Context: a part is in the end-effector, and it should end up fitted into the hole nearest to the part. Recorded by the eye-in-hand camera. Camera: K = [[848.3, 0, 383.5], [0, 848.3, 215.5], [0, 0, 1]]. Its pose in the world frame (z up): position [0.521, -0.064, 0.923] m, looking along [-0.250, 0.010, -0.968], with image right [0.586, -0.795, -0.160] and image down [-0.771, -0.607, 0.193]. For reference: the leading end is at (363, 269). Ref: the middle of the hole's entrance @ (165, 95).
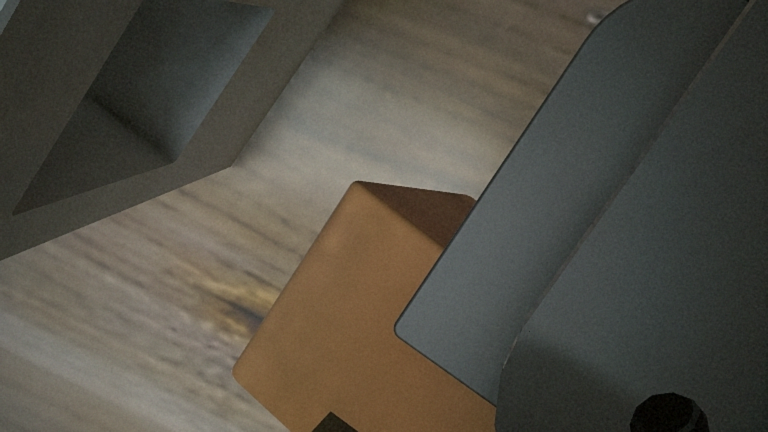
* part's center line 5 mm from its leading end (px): (386, 287)
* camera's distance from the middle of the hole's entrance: 14.8 cm
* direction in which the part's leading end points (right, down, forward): [-0.75, -0.58, 0.32]
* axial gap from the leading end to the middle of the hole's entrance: 44.0 mm
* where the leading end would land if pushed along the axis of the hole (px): (155, 110)
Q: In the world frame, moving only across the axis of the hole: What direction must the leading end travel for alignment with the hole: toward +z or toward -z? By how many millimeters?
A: -z, 0.4 mm
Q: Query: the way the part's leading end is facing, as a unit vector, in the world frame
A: [-0.07, 0.95, -0.30]
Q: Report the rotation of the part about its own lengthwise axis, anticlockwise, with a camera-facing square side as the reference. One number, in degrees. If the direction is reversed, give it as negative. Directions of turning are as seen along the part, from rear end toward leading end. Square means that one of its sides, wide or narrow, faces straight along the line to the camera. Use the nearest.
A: 16.7
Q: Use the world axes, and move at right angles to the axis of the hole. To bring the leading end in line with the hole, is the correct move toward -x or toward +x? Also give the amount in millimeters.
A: +x, 2.9 mm
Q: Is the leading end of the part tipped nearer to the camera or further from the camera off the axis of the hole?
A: further
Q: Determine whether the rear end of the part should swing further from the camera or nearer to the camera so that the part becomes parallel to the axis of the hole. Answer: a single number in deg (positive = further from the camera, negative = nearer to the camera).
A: 18.0
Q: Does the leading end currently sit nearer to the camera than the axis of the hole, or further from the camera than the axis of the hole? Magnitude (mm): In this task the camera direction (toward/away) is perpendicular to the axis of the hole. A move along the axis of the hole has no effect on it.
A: further, 0.5 mm
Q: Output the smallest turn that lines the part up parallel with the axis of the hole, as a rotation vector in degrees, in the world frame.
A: [18, 0, -4]
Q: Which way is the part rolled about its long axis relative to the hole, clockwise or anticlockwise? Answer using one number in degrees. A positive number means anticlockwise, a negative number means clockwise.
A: -1.7
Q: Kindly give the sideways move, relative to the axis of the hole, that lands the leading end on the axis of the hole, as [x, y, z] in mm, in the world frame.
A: [2.9, 0.0, -0.4]
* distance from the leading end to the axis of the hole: 2.9 mm
